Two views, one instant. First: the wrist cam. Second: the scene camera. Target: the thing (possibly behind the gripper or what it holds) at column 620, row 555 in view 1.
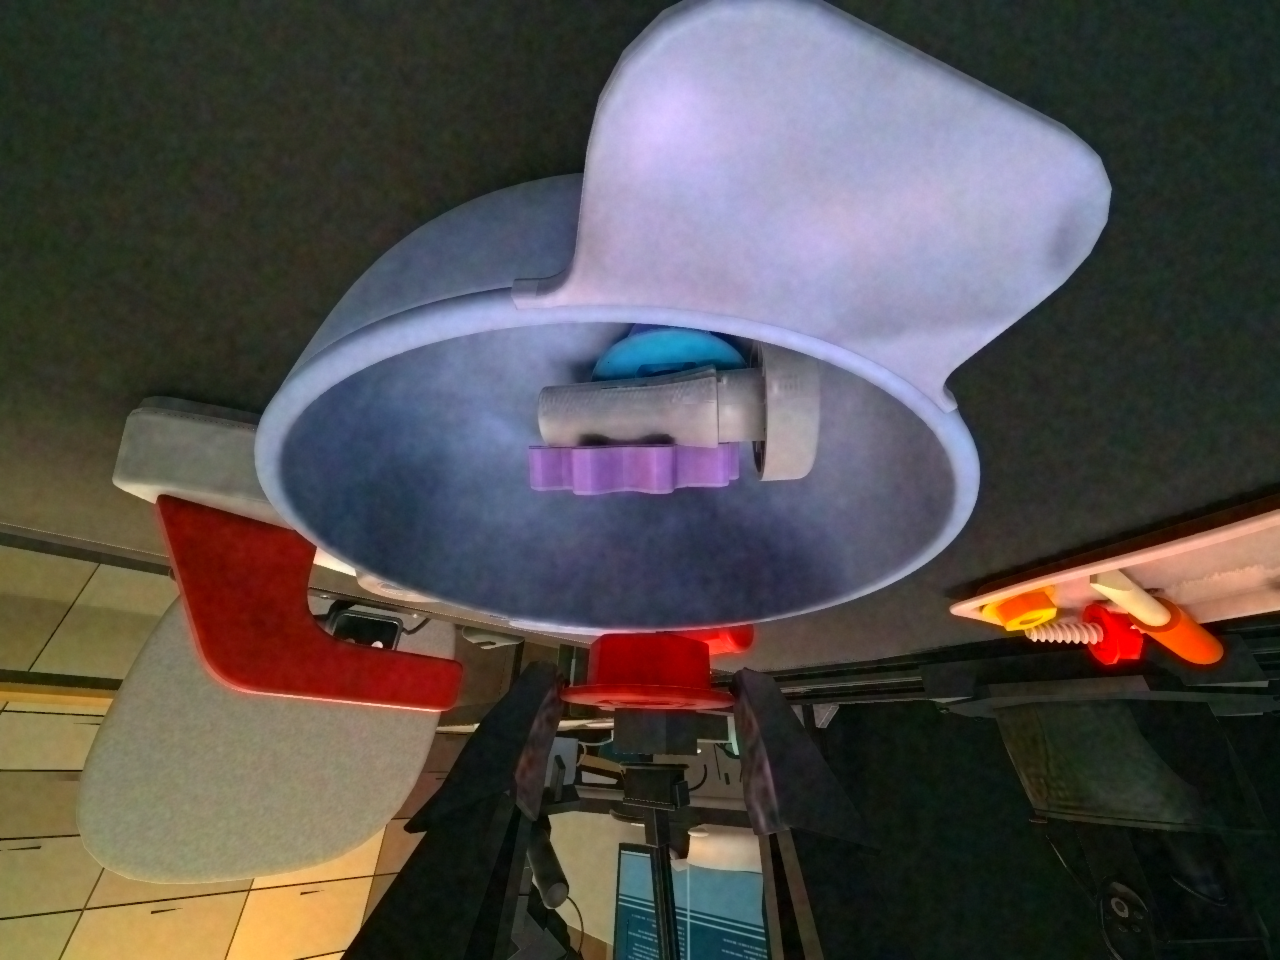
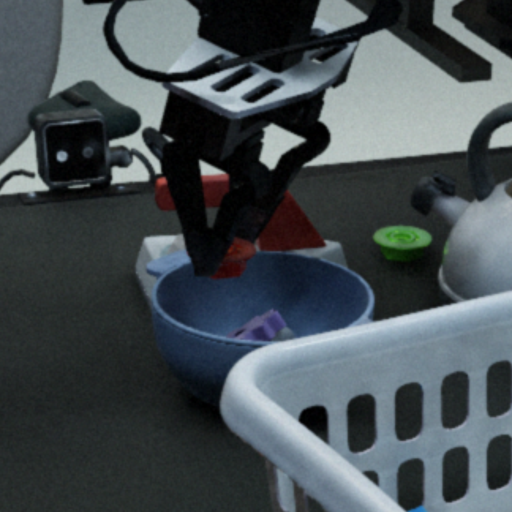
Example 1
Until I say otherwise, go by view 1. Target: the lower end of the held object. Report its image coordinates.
x=648, y=643
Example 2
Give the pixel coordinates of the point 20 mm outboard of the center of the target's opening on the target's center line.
x=614, y=663
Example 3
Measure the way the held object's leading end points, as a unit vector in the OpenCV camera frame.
[0.03, -0.87, 0.49]
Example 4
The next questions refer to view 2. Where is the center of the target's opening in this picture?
x=263, y=295
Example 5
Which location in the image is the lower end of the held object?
x=221, y=270
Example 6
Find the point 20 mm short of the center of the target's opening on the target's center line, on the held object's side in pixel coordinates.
x=264, y=260
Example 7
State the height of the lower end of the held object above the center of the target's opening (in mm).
12.0 mm
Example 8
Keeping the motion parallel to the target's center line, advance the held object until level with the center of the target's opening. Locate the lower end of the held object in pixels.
x=221, y=290
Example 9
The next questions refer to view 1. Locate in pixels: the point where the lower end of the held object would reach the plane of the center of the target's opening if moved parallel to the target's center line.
x=649, y=591
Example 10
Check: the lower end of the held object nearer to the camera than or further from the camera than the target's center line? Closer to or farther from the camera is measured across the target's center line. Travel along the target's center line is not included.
Further
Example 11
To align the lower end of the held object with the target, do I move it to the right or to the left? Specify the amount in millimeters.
Left, 6.4 mm
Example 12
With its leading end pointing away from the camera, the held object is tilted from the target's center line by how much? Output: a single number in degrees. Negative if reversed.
-1
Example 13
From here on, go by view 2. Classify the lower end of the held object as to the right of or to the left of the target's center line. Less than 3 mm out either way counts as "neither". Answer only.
Left
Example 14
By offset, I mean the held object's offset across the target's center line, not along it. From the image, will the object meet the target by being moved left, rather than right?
No
